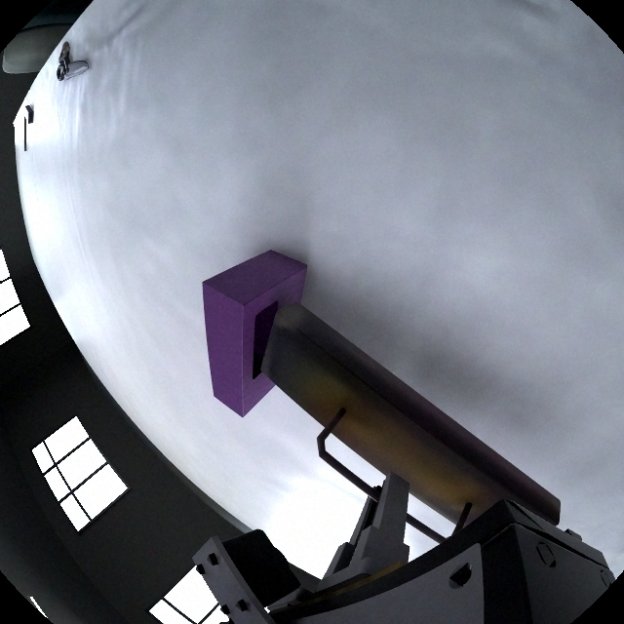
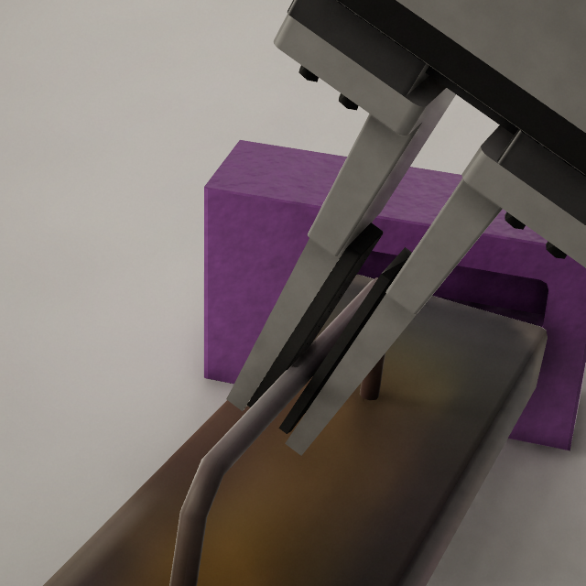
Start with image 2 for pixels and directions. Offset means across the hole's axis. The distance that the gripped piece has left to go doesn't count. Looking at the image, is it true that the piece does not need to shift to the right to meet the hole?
Yes

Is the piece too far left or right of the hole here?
right

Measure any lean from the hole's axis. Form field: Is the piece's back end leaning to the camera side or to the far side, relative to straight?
The back end leans 6° to the camera side.

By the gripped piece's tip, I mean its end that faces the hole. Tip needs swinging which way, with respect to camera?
Toward the camera.

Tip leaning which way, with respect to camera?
Away from the camera.

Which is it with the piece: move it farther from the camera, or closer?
Move it closer to the camera, 6 mm.

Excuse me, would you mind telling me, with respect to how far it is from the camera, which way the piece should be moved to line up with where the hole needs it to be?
Nearer the camera

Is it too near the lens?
No

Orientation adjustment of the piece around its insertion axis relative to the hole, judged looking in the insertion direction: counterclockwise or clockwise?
counterclockwise

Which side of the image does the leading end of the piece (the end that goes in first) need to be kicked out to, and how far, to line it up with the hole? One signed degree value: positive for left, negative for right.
8°

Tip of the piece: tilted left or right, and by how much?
Right by 8°
